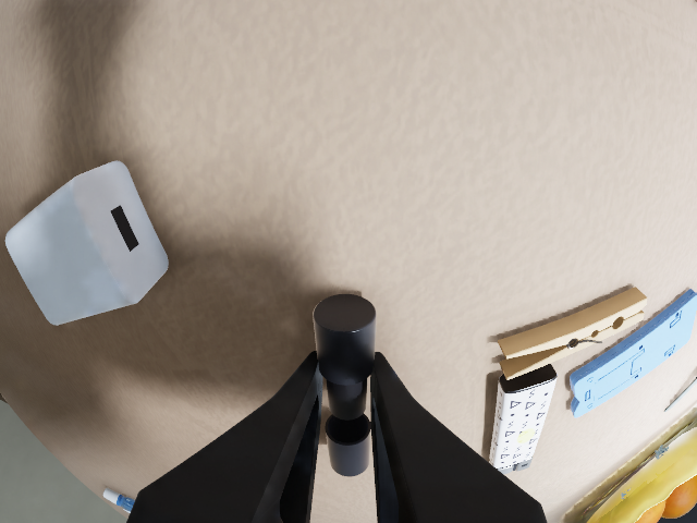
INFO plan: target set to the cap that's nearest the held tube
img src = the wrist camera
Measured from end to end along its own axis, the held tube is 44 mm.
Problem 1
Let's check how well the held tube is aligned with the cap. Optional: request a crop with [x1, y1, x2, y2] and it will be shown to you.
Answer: [220, 290, 440, 510]
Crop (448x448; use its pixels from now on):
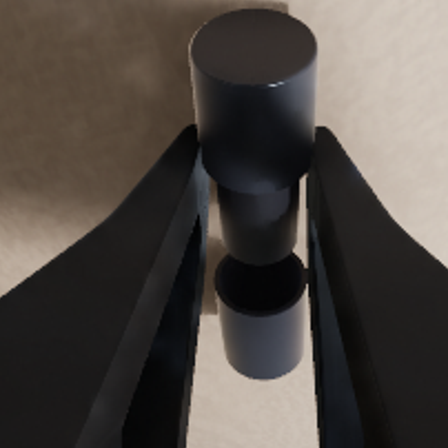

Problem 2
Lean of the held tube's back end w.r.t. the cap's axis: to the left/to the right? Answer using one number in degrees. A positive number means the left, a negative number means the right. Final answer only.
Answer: -1

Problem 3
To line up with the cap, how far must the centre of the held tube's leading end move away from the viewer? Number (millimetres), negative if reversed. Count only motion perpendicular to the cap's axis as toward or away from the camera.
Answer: -1.5

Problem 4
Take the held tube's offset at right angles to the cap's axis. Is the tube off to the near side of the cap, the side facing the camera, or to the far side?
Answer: far

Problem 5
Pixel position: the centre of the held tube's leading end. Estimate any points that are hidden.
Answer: (259, 234)

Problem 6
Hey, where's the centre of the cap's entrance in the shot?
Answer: (260, 277)

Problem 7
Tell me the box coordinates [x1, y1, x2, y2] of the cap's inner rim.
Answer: [219, 245, 301, 311]

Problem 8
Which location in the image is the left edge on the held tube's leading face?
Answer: (221, 235)

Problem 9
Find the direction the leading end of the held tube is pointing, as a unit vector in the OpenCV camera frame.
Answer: [0.02, 0.87, 0.48]

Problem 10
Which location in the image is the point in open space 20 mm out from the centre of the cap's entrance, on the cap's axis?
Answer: (257, 212)

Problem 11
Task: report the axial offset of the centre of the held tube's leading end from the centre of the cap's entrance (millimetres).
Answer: 11.9

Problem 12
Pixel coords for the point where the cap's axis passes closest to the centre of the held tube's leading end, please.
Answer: (258, 241)

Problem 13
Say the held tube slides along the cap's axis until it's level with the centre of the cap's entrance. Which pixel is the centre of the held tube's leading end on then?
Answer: (261, 271)

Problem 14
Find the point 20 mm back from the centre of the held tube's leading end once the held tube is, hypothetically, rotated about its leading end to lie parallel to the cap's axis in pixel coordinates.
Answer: (256, 158)
